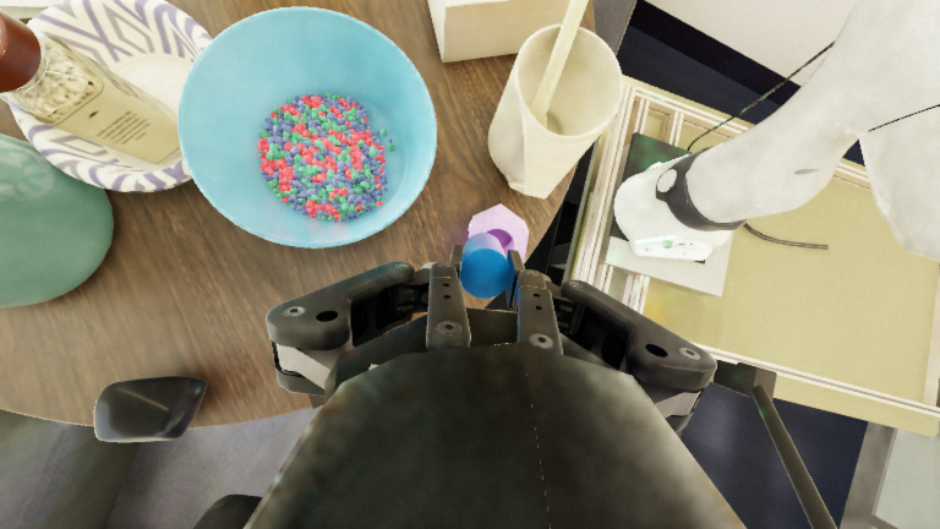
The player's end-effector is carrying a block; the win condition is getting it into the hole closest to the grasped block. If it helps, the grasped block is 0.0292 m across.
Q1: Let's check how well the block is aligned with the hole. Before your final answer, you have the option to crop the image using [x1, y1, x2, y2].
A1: [410, 170, 540, 300]
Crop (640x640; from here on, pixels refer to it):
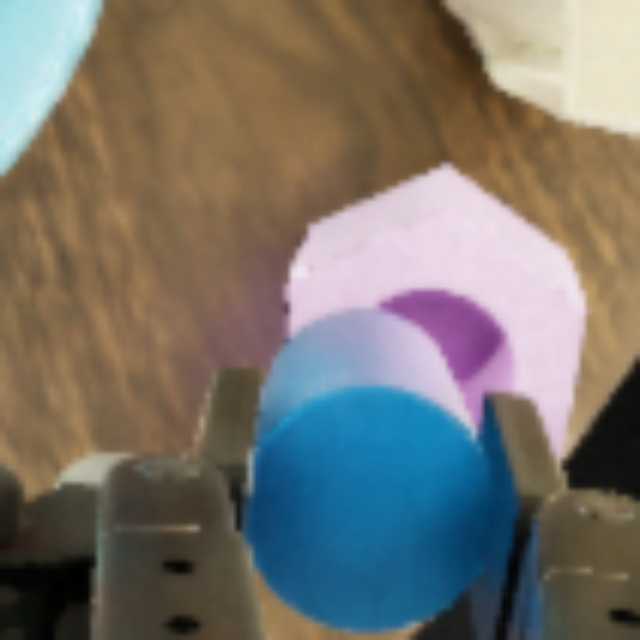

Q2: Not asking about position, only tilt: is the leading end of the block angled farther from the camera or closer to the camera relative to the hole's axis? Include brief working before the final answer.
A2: If it were straight, the block would be seen about 20° from end-on
It's seen about 12° from end-on
Its rear end leans 20 - 12 = 8° closer to the camera, so its leading end points farther from the camera
Answer: farther

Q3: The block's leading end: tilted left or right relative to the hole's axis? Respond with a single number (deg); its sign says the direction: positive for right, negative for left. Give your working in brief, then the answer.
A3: Leading end at (358, 401)
50 mm back along its center line: (367, 490)
If it were straight, that would be at (335, 538)
The difference has a component of 26.8 px right
At about 8.33 px/mm, that's 26.8 / 8.33 = 3.2 mm
Its rear end leans asin(3.2 / 50) = 4° that way, so its leading end points left
Answer: -4

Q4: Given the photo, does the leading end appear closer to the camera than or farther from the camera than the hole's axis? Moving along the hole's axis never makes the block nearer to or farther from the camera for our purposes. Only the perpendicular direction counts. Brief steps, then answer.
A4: Leading end at (358, 401), hole at (426, 374)
Gap along the axis ≈ 22.3 mm
Pushed straight in, it lands at (366, 357)
Its miss has a component of 11.2 px closer to the camera
Scale that way ≈ 5.63 px/mm
Offset = 11.2 / 5.63 = 2.0 mm
Answer: closer

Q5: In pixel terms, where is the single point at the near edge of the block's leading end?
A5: (367, 307)

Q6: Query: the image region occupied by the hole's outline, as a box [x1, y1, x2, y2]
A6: [339, 289, 515, 456]

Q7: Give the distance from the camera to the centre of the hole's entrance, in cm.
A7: 23.5 cm
